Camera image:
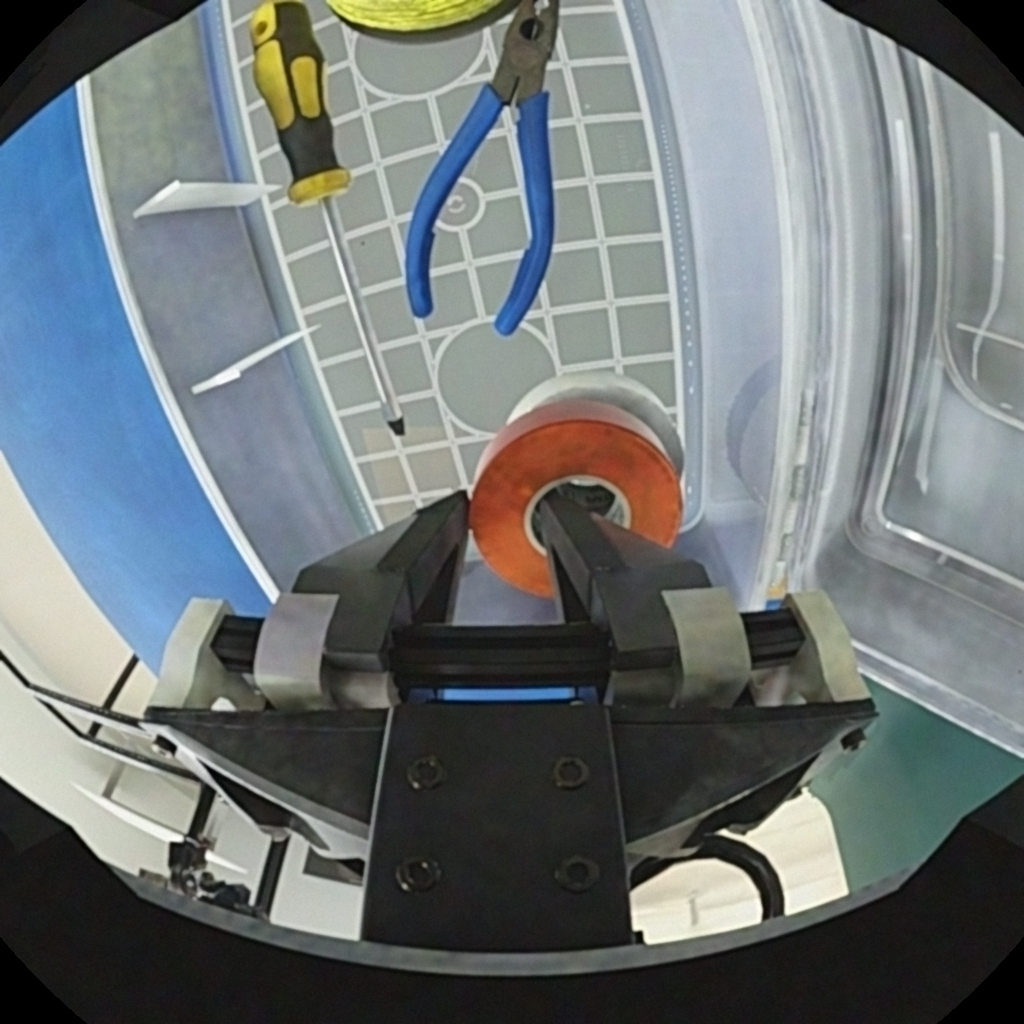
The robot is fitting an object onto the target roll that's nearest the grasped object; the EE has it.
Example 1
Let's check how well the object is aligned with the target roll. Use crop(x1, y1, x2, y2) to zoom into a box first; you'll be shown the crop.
crop(340, 250, 760, 670)
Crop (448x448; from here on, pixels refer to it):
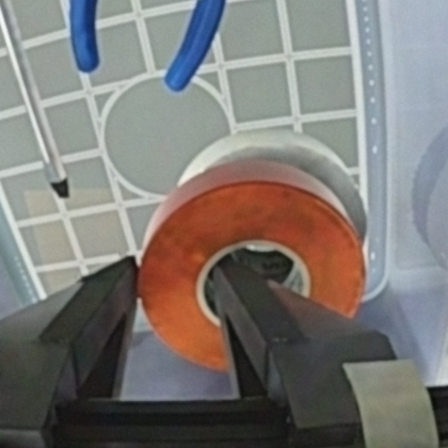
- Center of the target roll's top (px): (270, 238)
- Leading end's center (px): (249, 259)
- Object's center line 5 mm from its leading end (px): (250, 267)
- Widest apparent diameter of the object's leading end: 210 px
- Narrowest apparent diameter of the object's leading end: 180 px
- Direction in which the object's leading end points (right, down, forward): [0.04, -0.56, 0.83]
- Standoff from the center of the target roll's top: 11.3 mm
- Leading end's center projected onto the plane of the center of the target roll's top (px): (247, 242)
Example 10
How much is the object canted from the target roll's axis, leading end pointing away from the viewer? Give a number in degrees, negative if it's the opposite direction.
1
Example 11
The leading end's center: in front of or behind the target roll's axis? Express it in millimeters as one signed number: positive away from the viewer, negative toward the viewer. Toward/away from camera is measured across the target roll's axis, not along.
0.3
